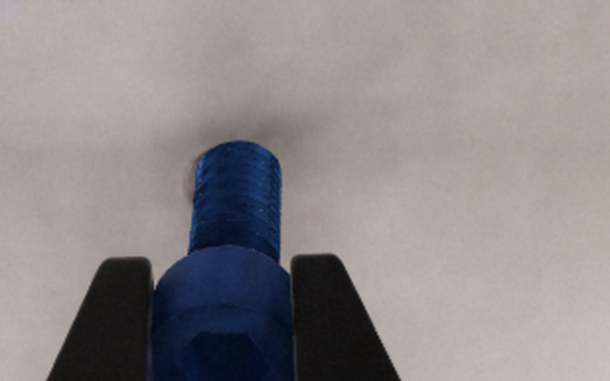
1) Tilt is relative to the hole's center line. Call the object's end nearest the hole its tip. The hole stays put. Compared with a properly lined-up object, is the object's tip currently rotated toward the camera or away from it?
The tip is rotated 1.7° away from the camera.

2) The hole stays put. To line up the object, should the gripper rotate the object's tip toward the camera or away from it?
Rotate the tip 1.7° toward the camera.

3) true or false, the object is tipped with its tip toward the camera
false

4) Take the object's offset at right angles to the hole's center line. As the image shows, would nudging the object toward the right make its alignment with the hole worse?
Yes

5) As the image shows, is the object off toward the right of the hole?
Yes

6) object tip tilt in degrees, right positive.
4.7

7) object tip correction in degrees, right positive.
-4.7

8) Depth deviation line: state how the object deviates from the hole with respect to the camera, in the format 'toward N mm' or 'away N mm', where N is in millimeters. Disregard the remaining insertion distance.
toward 4.3 mm

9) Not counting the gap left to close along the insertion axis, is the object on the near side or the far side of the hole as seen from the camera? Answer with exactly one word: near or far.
near
